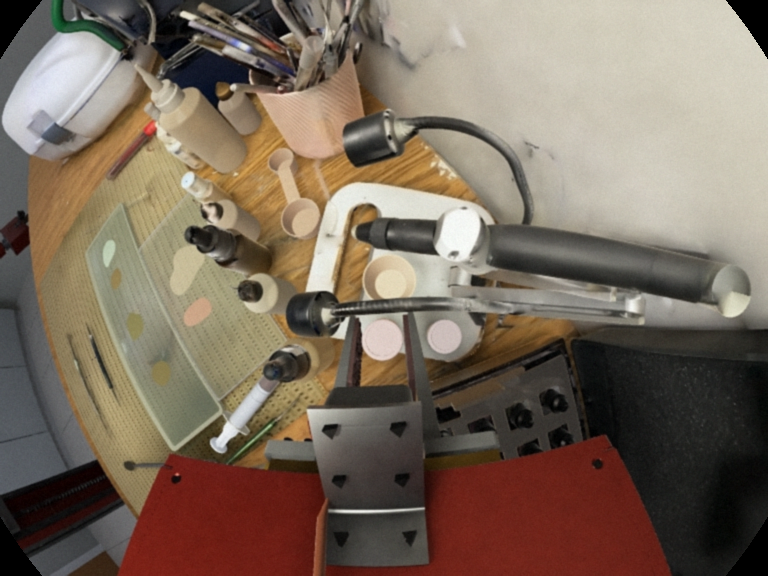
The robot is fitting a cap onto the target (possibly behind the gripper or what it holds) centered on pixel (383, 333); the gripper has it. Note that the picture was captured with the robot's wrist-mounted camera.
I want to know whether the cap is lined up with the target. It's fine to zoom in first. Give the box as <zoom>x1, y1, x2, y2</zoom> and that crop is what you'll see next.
<zoom>340, 280, 440, 380</zoom>
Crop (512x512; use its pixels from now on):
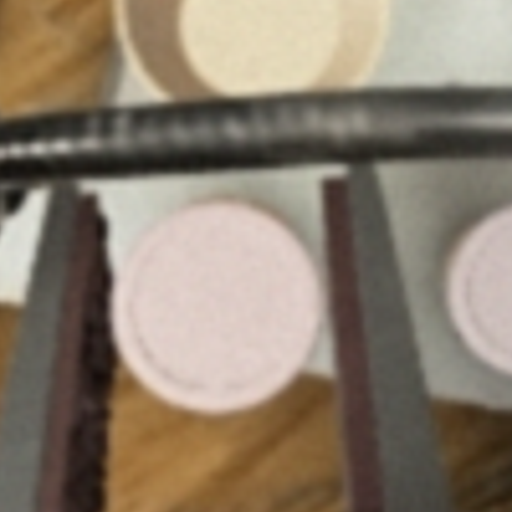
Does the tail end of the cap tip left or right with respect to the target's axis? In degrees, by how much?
Unclear from this view: probably between 25 degrees left and 4 degrees right. I'd look again from closer, or from another side.
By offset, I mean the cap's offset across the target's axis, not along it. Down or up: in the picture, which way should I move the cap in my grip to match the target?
up
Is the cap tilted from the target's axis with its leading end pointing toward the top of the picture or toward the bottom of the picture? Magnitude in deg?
Unclear from this view: somewhere between 16 degrees up and 13 degrees down. A closer look or another angle would help.
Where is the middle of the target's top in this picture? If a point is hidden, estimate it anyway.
[221, 275]
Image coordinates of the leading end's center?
[218, 309]
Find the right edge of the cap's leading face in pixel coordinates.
[323, 309]
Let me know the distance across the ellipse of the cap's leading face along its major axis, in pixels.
209
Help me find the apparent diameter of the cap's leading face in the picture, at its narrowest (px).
204
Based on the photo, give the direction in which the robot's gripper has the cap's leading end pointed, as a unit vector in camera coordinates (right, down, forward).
[0.06, 0.24, 0.97]
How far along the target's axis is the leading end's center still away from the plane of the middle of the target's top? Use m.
Unclear when looking along the axis: about 0.017 to 0.040 m. A look from the side would help.
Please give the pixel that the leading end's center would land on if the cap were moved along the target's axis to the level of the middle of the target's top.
[234, 292]
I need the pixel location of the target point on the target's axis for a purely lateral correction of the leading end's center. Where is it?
[202, 290]
